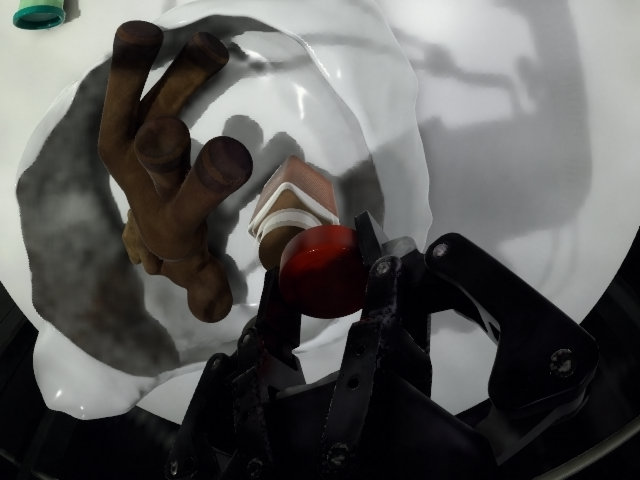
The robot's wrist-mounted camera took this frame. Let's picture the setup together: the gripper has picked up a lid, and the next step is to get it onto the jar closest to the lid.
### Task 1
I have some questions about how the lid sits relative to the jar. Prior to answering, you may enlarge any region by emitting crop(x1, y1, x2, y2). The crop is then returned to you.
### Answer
crop(180, 140, 440, 400)
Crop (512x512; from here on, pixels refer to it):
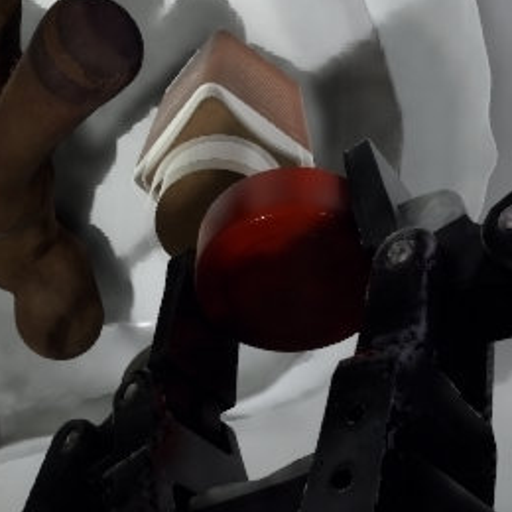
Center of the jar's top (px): [216, 225]
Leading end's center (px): [292, 245]
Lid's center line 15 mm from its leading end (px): [294, 289]
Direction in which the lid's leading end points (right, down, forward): [-0.02, -0.57, 0.82]
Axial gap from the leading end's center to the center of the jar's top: 14.3 mm
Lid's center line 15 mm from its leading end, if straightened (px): [295, 284]
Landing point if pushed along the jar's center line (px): [289, 214]
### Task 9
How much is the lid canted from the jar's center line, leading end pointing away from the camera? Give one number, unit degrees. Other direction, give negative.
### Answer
-6
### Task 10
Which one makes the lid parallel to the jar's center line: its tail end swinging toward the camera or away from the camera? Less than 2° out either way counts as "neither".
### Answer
Toward
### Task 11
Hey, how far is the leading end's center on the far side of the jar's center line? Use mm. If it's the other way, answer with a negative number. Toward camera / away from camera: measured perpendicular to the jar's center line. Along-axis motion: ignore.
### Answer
-3.9
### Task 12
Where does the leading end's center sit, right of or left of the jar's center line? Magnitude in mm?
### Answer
Right, 18.7 mm
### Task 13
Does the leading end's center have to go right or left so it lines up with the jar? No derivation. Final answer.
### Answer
Left
